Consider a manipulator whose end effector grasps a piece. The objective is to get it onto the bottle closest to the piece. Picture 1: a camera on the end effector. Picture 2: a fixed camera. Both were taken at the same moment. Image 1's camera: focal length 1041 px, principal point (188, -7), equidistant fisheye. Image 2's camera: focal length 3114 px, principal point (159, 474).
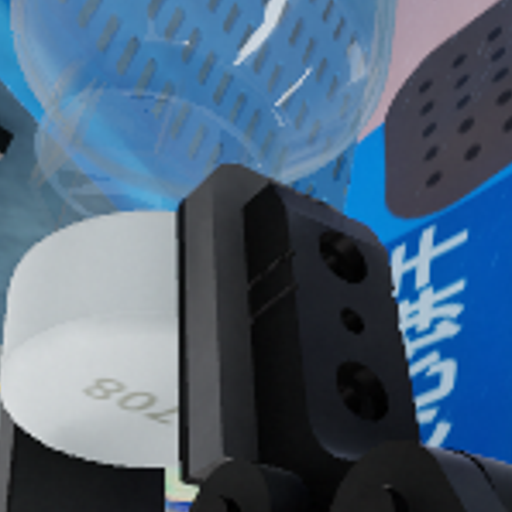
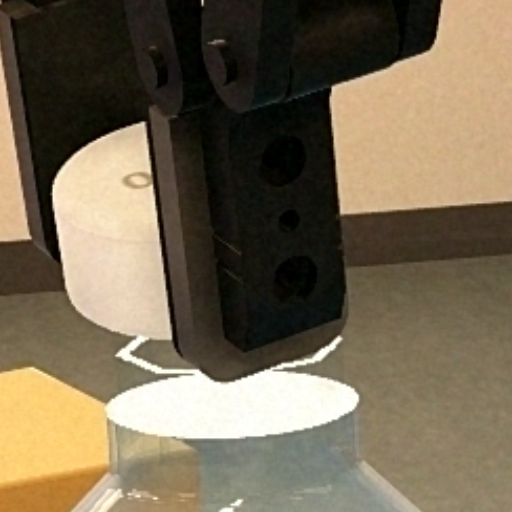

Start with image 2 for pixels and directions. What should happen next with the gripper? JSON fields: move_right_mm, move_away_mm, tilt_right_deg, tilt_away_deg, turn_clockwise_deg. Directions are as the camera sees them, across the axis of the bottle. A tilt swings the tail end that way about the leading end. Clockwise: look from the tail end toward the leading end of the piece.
{"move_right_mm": 3.1, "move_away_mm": 3.8, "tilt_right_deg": 4, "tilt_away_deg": 14, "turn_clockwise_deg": 0}
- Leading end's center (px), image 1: (153, 294)
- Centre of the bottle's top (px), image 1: (137, 220)
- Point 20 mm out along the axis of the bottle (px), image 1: (94, 347)
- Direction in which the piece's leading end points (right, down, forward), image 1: [-0.02, -0.62, 0.79]
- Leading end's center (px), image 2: (202, 279)
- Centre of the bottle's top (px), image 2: (229, 346)
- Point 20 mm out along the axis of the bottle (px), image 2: (221, 199)
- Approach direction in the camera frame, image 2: [0.06, 0.96, 0.28]
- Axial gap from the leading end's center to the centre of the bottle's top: 10.2 mm
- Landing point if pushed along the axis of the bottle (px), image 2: (206, 354)
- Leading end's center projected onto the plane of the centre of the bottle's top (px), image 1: (173, 230)
